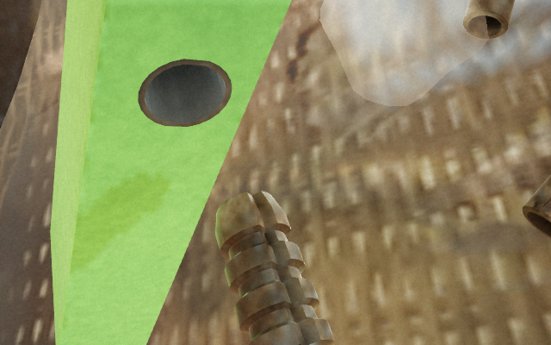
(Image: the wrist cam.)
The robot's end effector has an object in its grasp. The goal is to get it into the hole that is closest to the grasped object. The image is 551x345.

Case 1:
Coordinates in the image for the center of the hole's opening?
[186, 95]
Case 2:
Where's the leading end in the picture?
[244, 205]
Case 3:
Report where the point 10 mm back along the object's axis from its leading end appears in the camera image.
[268, 279]
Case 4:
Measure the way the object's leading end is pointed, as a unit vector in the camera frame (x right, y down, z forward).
[-0.30, -0.81, 0.51]
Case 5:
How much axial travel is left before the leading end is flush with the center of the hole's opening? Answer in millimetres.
12.4 mm
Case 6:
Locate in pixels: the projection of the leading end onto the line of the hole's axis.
[206, 174]
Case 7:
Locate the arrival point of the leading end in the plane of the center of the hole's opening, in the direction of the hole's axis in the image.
[222, 130]
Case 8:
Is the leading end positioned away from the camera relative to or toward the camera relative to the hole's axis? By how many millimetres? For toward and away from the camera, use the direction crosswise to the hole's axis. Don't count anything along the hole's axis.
8.3 mm away
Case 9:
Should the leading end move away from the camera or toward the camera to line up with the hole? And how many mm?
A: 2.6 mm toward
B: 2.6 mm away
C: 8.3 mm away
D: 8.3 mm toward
D
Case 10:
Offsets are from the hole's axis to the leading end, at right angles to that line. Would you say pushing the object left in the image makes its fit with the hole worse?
No
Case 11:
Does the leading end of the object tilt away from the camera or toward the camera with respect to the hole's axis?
Toward
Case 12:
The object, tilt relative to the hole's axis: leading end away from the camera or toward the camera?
Toward
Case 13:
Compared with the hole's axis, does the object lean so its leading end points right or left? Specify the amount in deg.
1° left
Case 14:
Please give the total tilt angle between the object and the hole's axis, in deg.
4
